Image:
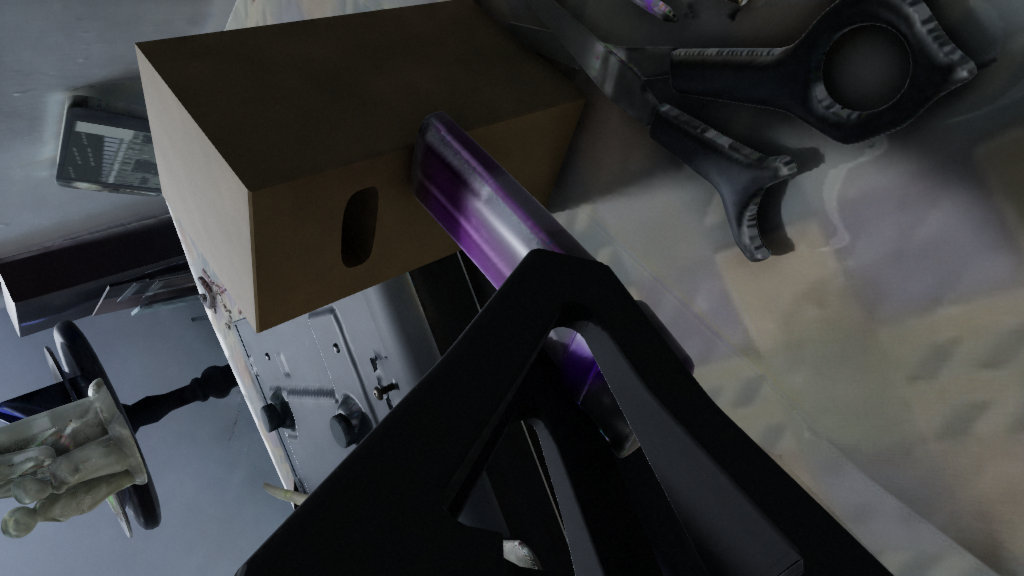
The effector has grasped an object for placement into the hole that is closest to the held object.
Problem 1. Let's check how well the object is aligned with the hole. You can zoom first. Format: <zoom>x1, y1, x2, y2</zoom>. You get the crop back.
<zoom>240, 10, 640, 410</zoom>
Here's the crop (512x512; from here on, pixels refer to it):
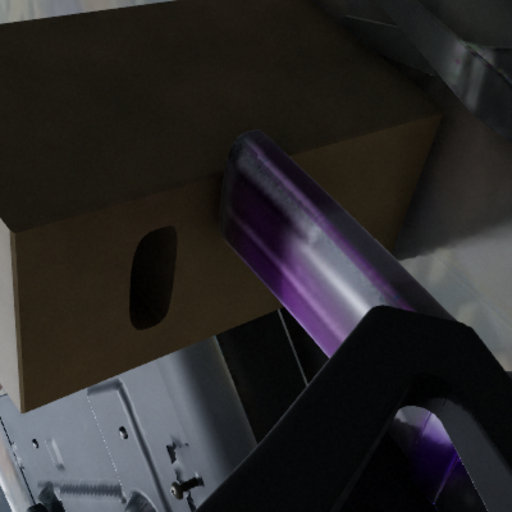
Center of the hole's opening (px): (152, 281)
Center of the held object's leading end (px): (238, 186)
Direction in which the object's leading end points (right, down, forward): [-0.59, -0.67, 0.45]
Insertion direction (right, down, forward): [-0.63, -0.67, 0.40]
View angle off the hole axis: 54.1°
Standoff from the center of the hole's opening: 1.6 mm
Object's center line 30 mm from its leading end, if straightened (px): (348, 298)
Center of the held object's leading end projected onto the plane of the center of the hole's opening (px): (233, 180)

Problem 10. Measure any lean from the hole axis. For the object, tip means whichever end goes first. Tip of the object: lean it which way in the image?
Left

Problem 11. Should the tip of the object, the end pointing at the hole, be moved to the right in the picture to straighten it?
No

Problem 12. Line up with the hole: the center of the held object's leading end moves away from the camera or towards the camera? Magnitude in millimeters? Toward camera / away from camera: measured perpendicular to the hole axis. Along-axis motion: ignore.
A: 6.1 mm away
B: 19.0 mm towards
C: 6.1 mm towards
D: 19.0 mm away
A

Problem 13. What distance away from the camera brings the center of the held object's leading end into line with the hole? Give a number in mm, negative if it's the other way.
+6.1

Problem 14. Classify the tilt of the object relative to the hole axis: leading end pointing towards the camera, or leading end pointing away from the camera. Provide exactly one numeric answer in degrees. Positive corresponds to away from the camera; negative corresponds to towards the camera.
+3.1

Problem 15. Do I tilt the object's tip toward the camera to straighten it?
Yes.
